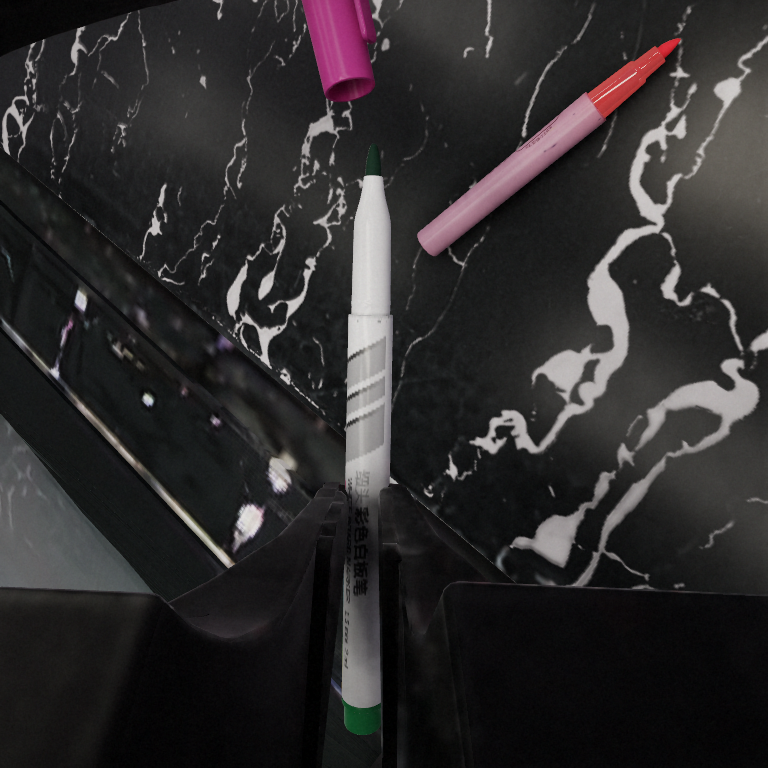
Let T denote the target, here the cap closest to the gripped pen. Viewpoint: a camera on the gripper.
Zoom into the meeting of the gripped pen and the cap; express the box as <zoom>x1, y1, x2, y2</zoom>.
<zoom>260, 50, 570, 360</zoom>
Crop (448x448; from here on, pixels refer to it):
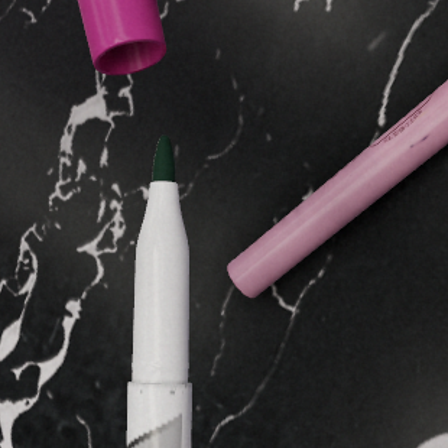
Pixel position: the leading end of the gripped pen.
(164, 135)
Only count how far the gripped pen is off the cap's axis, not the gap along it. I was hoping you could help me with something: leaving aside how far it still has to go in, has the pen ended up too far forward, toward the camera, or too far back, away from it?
back
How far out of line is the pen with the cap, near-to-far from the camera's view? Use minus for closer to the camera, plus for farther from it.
+2.7 mm
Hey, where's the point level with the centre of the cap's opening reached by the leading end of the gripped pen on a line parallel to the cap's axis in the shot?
(148, 61)
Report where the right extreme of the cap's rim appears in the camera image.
(161, 49)
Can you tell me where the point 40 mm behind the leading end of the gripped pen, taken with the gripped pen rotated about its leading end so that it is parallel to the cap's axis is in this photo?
(225, 401)
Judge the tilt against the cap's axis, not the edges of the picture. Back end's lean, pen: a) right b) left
b
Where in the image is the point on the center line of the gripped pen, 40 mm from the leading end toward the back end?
(159, 407)
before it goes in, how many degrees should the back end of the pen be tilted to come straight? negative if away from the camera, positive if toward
+7°
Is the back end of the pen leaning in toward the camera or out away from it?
away
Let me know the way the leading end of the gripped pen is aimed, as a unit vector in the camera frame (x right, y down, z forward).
[0.02, -0.99, -0.16]
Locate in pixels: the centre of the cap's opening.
(130, 58)
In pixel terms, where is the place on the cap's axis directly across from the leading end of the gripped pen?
(147, 132)
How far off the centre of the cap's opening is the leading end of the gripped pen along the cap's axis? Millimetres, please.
10.9 mm
